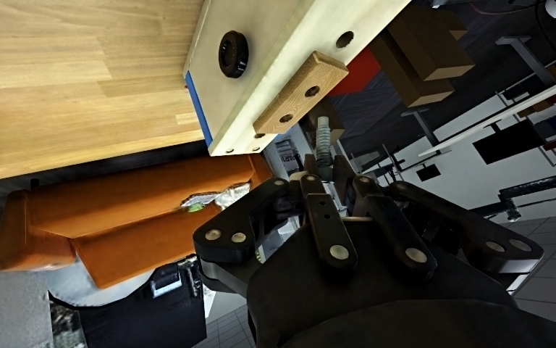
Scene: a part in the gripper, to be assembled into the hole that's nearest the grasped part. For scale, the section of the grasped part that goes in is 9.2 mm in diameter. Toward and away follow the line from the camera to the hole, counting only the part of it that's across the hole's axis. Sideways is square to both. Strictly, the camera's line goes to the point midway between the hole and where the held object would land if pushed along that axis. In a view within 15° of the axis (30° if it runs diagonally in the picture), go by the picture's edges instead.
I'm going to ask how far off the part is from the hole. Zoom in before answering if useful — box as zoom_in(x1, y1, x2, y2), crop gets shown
zoom_in(260, 70, 380, 190)
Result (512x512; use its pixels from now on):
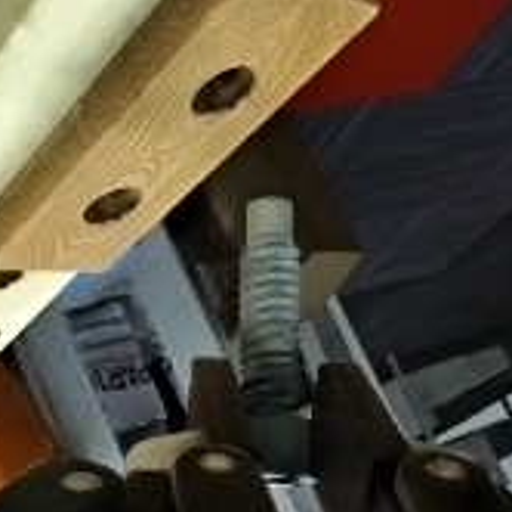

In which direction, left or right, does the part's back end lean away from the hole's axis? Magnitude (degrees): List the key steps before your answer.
Leading end at (269, 205)
50 mm back along its center line: (270, 468)
If it were straight, that would be at (389, 444)
The difference has a component of 116.3 px left
At about 5.81 px/mm, that's 116.3 / 5.81 = 20.0 mm
Its back end leans asin(20.0 / 50) = 24° that way, so its leading end points right
Answer: left, 24 degrees

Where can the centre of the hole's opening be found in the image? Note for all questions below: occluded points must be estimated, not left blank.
(223, 92)

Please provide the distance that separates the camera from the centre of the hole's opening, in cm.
19.3 cm

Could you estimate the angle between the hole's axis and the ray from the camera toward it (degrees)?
61 degrees

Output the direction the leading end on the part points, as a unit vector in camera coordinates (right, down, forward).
[0.03, -0.98, 0.18]

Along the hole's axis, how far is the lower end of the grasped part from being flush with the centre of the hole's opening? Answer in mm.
25.1 mm

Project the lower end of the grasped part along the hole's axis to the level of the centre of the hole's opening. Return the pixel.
(215, 97)

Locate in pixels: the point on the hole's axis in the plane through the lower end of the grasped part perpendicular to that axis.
(278, 200)
